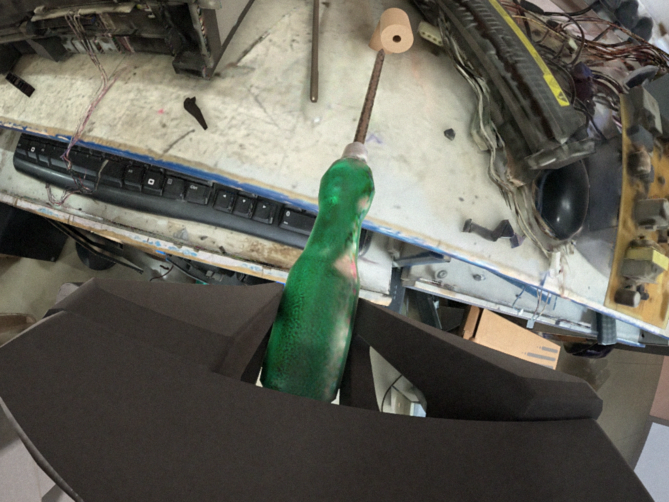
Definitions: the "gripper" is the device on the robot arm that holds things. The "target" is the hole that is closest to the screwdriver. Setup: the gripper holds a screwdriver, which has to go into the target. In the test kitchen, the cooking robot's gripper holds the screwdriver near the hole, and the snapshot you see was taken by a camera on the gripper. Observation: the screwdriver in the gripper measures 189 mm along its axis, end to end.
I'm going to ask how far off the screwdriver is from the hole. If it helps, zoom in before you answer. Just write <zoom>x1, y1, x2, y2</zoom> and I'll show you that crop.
<zoom>330, 0, 430, 100</zoom>
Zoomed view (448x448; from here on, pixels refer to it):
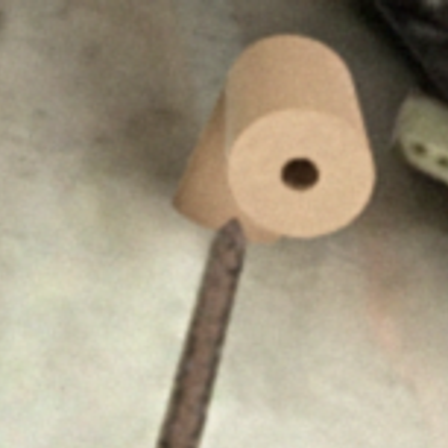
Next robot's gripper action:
Swing the screwdriver's back end 6 degrees to the right and 4 degrees nearer to the camera, pivoting on its leading end. Shift the screwdriver 10 mm to the right. Then push it straight in.
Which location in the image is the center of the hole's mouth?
(299,174)
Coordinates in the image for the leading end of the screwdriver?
(234,222)
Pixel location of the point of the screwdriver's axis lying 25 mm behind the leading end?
(213,308)
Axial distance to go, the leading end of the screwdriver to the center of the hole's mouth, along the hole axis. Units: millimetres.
20 mm
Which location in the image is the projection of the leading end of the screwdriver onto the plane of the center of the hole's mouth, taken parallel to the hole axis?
(234,175)
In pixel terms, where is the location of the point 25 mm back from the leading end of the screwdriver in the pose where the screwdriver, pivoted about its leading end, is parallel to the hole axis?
(234,295)
